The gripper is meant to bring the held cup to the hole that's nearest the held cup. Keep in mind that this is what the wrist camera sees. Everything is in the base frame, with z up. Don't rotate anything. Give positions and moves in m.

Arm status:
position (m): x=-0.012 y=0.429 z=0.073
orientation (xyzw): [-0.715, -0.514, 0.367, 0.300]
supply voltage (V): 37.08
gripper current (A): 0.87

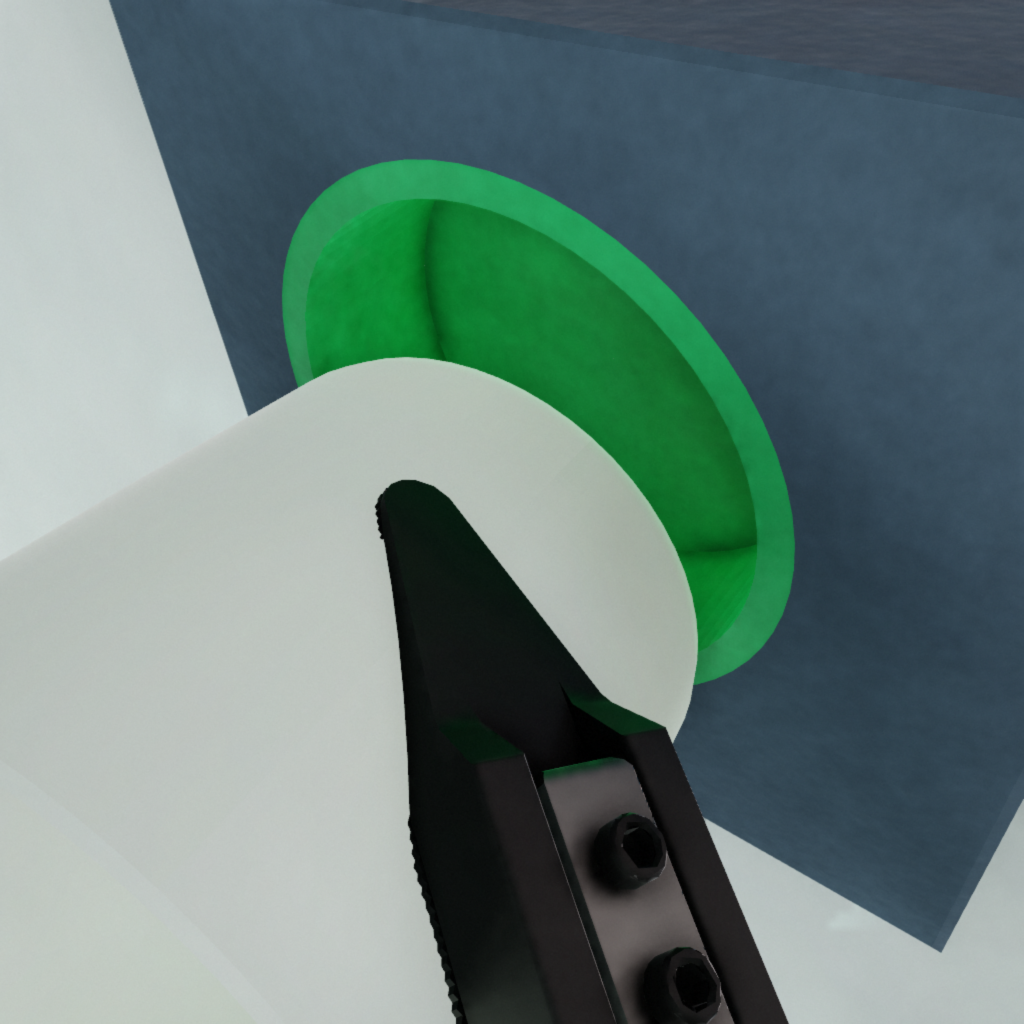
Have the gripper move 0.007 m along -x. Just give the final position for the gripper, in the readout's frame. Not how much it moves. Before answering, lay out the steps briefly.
Now at x=-0.012 y=0.429 z=0.073
Move by x=-0.007 y=0.000 z=0.000
x: -0.012 - 0.007 = -0.019
y: 0.429 + 0.000 = 0.429
z: 0.073 + 0.000 = 0.073
Answer: x=-0.019 y=0.429 z=0.073
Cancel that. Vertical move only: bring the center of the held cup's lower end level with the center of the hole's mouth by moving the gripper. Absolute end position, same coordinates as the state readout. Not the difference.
x=-0.012 y=0.429 z=0.063
